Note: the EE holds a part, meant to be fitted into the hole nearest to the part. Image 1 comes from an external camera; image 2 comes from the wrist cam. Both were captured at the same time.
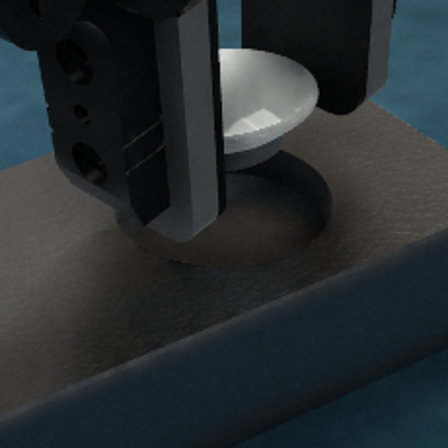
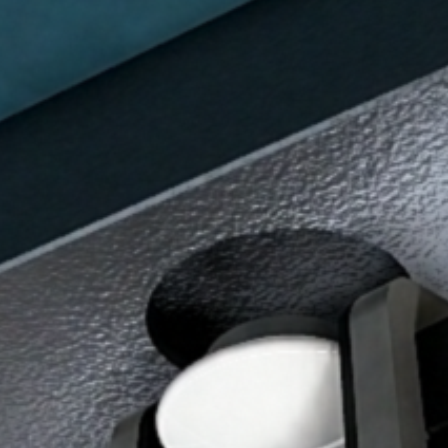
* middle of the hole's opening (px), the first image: (220, 198)
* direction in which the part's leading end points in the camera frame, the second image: [-0.06, -0.66, 0.75]
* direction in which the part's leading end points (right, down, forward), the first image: [0.15, 0.82, 0.56]
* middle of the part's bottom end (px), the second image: (287, 367)

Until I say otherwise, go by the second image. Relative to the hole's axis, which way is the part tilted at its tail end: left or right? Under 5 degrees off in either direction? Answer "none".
none

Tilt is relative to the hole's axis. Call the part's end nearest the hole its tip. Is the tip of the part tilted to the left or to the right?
The tip is tilted to the right.

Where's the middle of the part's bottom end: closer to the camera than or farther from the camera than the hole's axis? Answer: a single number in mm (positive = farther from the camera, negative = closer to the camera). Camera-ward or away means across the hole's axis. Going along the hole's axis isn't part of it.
-2.6

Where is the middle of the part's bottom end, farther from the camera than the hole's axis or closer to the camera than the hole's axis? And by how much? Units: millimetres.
closer, 2.6 mm
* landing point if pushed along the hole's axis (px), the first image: (218, 189)

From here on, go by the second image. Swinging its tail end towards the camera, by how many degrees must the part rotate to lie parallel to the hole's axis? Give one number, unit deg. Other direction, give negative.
-3

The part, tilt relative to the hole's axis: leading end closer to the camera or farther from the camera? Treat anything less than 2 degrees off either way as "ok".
farther
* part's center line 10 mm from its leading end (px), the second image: (288, 444)
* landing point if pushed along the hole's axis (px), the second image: (281, 302)
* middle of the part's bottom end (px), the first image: (219, 138)
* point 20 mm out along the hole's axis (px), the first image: (223, 83)
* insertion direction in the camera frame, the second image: [-0.12, -0.70, 0.71]
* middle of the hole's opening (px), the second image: (282, 315)

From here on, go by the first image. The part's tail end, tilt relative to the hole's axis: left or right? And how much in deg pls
left, 4 degrees

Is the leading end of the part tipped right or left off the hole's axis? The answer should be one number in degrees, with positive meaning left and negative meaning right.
-4

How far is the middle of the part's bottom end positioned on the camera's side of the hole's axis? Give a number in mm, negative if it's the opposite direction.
-2.6

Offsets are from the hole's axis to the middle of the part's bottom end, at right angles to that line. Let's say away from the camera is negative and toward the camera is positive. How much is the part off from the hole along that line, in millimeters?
-2.6 mm
